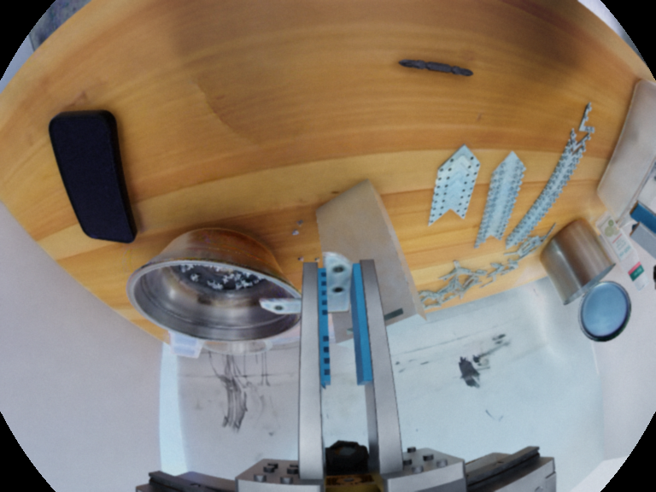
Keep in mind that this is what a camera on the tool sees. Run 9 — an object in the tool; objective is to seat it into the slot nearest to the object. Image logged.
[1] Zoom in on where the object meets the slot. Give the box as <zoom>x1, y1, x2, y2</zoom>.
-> <zoom>240, 240, 420, 420</zoom>
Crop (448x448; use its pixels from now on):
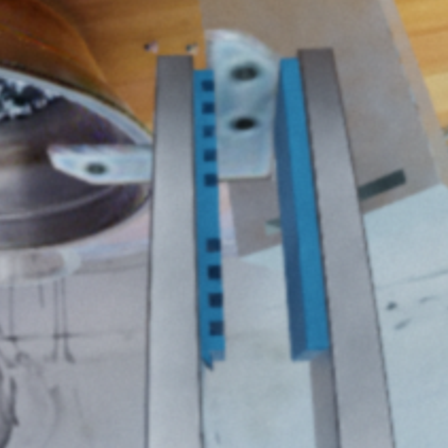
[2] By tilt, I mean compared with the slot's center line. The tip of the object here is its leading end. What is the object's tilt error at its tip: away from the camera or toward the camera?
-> The tip is off by 13.1° toward the camera.
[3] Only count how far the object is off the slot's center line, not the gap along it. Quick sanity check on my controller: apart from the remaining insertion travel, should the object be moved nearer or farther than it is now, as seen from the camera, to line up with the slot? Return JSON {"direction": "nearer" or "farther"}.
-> {"direction": "farther"}
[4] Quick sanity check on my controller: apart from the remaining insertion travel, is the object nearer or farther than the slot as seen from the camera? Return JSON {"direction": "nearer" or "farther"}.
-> {"direction": "nearer"}
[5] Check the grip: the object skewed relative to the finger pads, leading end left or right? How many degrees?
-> Right, 44.9°
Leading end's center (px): (273, 176)
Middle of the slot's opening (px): (332, 204)
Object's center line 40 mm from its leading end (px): (121, 102)
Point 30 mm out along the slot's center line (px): (274, 175)
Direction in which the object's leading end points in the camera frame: [0.72, 0.47, 0.52]
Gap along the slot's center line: 34 mm
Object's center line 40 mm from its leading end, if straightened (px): (151, 112)
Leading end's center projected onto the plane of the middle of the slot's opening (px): (338, 209)
